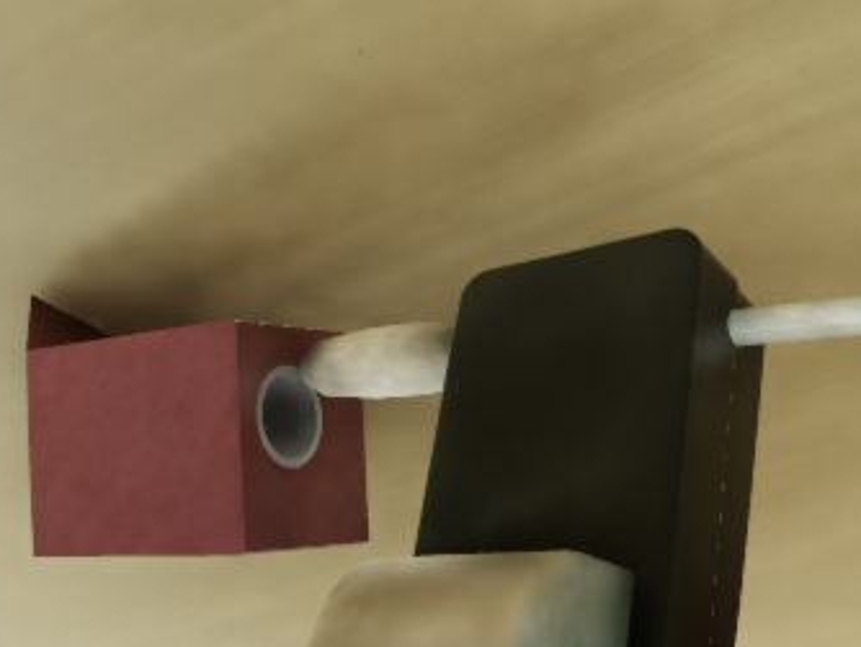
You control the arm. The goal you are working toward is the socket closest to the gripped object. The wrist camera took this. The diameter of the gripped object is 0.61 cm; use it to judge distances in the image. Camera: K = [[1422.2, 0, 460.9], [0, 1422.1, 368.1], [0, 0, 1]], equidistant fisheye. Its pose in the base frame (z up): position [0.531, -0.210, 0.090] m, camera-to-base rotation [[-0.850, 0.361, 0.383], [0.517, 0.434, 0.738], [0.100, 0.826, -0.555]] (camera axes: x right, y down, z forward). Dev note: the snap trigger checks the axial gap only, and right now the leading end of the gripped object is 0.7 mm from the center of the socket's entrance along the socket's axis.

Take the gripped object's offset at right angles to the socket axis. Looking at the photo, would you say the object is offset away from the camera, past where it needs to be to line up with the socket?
Yes
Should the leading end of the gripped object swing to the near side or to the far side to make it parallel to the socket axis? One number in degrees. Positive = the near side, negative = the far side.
6
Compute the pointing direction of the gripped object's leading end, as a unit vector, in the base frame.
[0.93, 0.08, -0.36]
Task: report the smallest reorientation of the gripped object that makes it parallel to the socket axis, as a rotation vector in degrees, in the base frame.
[-1, -3, -4]
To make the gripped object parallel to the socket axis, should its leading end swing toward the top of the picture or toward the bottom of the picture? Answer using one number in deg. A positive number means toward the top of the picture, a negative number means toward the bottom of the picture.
-1
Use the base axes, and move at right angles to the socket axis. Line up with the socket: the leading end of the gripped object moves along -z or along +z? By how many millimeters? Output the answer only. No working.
4.5 mm +z
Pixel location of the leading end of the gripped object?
(308, 369)
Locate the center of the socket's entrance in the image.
(290, 416)
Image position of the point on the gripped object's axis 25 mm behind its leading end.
(530, 347)
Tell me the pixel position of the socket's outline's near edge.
(262, 419)
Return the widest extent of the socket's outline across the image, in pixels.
86
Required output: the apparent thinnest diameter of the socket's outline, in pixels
54
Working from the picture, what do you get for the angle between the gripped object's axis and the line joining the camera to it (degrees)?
46
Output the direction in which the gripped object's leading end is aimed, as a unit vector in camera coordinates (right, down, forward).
[-0.78, 0.07, 0.62]
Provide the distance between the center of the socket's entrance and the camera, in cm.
12.9 cm
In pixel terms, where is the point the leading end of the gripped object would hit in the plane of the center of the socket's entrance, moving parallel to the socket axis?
(302, 370)
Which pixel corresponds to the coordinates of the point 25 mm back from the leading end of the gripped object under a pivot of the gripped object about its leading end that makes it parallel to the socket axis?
(546, 342)
